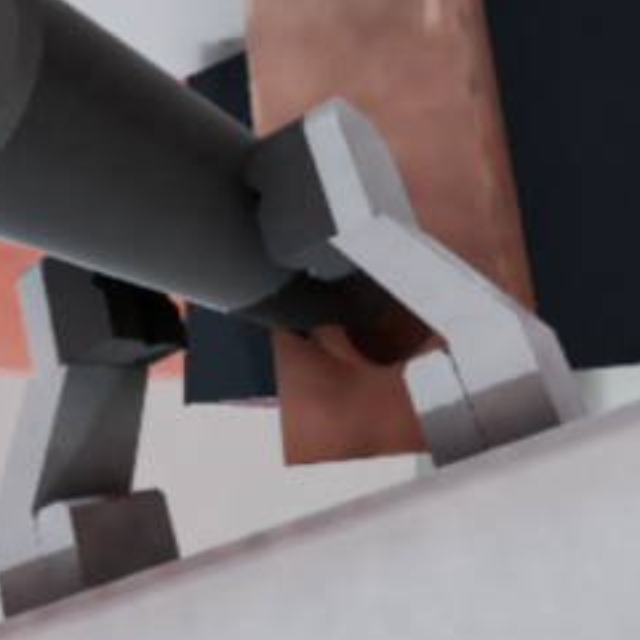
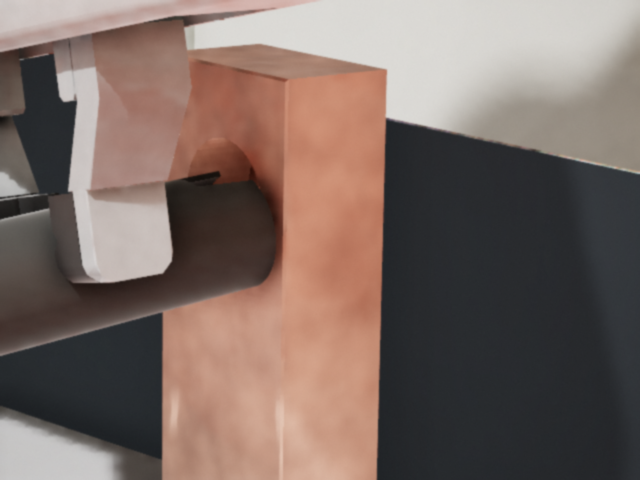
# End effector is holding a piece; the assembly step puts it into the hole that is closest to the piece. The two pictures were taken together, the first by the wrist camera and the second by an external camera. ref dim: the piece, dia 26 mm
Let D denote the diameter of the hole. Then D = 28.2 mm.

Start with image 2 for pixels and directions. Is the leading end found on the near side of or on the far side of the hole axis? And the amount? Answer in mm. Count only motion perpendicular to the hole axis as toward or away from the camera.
5.8 mm to the near side

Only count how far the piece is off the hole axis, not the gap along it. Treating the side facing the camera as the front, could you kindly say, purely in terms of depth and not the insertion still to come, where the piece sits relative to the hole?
In front of it
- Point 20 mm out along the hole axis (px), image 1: (328, 273)
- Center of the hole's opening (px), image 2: (223, 202)
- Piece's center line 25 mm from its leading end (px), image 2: (141, 252)
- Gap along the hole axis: 1.2 mm
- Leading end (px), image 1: (332, 273)
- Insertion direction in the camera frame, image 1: [0.43, 0.19, 0.88]
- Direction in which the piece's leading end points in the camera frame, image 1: [0.46, 0.26, 0.85]
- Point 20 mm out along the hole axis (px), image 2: (145, 213)
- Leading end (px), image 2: (238, 228)
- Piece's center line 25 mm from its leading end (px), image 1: (265, 240)
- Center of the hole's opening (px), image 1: (372, 289)
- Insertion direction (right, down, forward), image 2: [0.79, -0.12, 0.60]
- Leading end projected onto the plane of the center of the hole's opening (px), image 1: (334, 274)
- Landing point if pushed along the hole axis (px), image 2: (243, 227)

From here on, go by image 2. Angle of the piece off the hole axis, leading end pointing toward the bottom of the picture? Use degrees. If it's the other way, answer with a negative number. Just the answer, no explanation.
-5

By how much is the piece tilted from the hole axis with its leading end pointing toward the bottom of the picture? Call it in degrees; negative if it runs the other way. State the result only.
-5
